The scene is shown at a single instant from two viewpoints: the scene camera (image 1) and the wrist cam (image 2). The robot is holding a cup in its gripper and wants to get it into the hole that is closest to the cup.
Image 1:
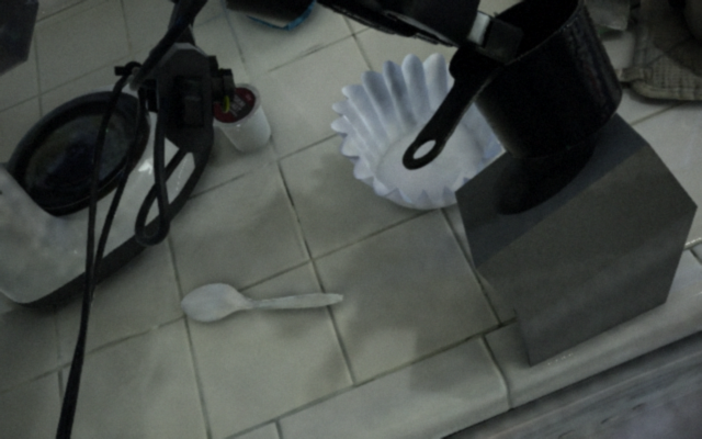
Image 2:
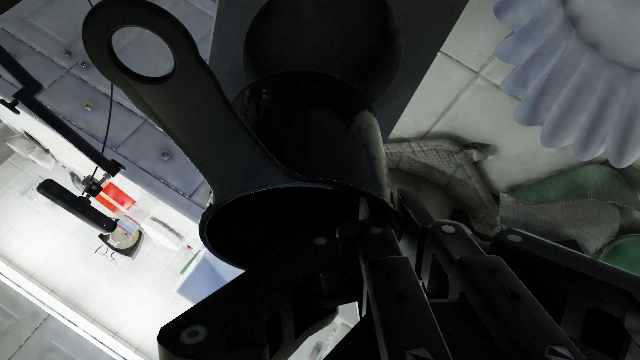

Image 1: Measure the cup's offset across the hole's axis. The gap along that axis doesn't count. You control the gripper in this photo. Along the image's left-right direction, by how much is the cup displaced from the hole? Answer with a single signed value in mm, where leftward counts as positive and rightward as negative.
-25.9 mm
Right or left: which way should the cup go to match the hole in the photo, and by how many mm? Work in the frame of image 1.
Left, 25.9 mm
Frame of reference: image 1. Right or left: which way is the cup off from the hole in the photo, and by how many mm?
Right, 25.9 mm
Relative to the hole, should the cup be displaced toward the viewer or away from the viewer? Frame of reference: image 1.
Away from the viewer
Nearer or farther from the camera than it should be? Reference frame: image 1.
nearer
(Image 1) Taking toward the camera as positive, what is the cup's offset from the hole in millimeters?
5.1 mm
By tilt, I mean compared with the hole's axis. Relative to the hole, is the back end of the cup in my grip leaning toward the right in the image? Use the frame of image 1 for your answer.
Yes
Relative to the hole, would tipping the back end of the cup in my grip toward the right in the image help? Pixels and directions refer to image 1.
No
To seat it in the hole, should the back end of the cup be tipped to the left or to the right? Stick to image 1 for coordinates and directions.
left
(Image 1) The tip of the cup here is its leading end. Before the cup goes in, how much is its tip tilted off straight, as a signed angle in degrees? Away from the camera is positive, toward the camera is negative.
+4°
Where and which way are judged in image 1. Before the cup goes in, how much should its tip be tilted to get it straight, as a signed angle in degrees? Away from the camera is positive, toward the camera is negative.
-4°
